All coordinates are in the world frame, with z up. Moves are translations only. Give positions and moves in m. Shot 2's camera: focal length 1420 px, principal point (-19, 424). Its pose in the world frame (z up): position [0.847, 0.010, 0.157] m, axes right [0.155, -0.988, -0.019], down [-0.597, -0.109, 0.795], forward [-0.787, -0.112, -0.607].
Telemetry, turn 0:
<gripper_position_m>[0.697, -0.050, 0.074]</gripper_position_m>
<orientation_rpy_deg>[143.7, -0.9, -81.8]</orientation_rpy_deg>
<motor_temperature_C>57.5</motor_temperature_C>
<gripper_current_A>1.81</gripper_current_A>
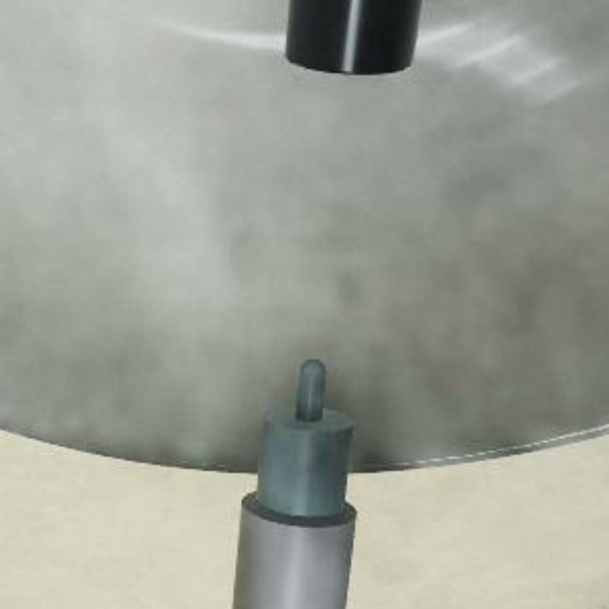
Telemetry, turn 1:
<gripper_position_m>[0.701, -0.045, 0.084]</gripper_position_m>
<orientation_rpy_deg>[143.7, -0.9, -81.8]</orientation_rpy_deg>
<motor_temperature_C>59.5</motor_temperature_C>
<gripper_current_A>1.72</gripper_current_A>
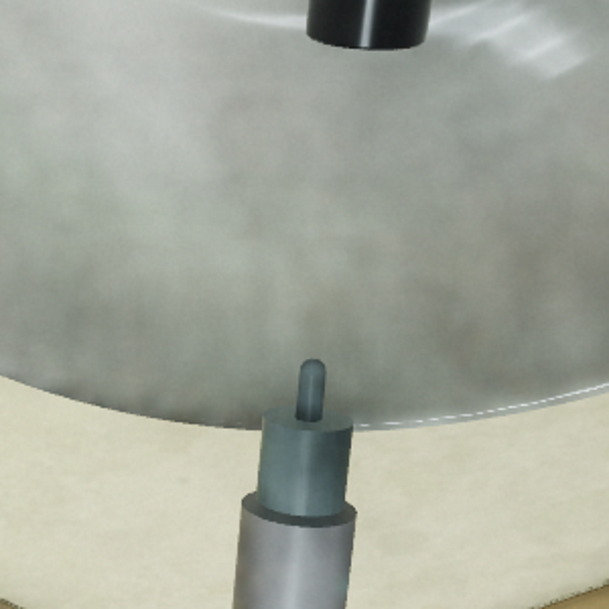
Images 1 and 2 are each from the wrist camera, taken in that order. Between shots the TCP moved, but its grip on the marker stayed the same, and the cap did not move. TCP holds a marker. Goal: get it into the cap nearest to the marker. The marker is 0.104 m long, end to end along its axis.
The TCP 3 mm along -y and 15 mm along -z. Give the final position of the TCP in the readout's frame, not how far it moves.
[0.701, -0.048, 0.069]
